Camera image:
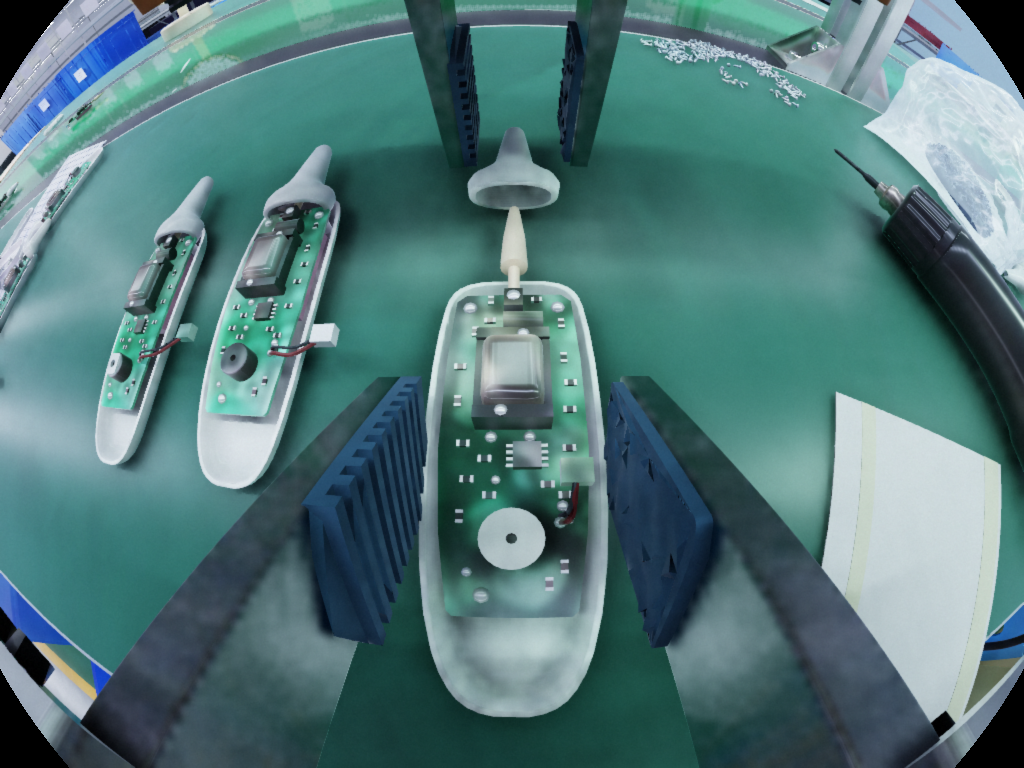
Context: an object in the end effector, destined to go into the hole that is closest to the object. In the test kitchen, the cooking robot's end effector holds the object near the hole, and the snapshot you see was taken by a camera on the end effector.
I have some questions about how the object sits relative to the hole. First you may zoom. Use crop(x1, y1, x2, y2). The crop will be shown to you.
crop(440, 160, 580, 300)
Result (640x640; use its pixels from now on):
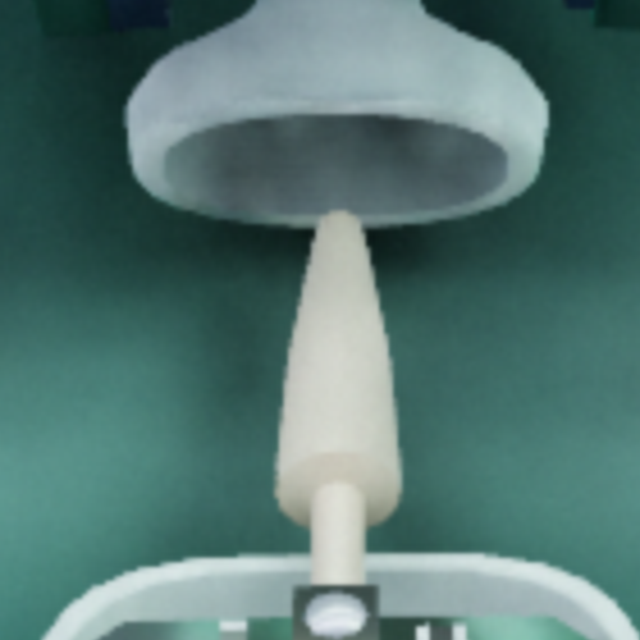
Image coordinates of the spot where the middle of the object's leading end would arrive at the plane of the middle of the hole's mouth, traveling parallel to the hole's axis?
(340, 190)
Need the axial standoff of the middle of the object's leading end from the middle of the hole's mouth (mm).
3.5 mm
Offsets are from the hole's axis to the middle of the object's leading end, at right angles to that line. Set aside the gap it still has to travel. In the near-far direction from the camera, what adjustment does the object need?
Move it nearer the camera.
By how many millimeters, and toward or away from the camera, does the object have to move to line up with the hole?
2.3 mm toward the camera.
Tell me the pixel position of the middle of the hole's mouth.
(335, 165)
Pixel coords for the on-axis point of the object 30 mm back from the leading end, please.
(337, 566)
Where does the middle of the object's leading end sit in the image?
(339, 227)
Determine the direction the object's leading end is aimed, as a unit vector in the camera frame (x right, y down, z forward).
[0.01, -0.88, 0.48]
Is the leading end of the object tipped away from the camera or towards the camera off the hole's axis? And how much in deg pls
away, 8°
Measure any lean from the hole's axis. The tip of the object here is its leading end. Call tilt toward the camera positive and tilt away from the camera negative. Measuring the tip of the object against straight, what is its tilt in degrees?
-8°
